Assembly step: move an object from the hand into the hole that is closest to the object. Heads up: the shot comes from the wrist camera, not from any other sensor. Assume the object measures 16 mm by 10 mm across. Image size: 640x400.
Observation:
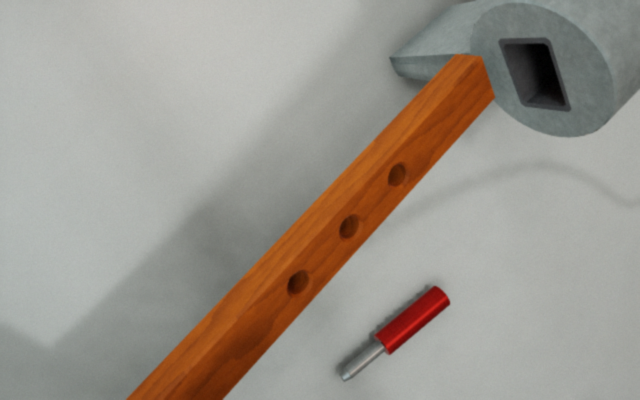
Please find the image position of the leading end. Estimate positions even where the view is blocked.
(476, 75)
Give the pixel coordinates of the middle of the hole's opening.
(534, 75)
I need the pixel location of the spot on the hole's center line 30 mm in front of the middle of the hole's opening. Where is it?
(464, 141)
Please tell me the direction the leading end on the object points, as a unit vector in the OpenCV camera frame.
[0.68, -0.71, 0.21]
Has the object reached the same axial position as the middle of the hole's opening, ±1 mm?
No
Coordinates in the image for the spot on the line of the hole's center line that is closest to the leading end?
(515, 93)
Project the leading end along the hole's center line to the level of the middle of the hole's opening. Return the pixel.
(494, 58)
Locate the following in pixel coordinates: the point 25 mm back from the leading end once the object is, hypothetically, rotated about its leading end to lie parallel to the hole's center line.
(419, 127)
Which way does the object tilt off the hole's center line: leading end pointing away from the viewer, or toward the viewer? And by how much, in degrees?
1° away
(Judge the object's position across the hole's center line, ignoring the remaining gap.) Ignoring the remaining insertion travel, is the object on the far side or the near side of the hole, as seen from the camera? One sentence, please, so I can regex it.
It is on the far side.
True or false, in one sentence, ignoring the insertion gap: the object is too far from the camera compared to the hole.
True, it is too far from the camera.
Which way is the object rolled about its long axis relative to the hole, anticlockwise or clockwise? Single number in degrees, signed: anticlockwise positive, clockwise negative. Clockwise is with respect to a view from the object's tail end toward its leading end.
-7
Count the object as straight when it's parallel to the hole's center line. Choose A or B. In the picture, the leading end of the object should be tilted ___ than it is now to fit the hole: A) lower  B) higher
A
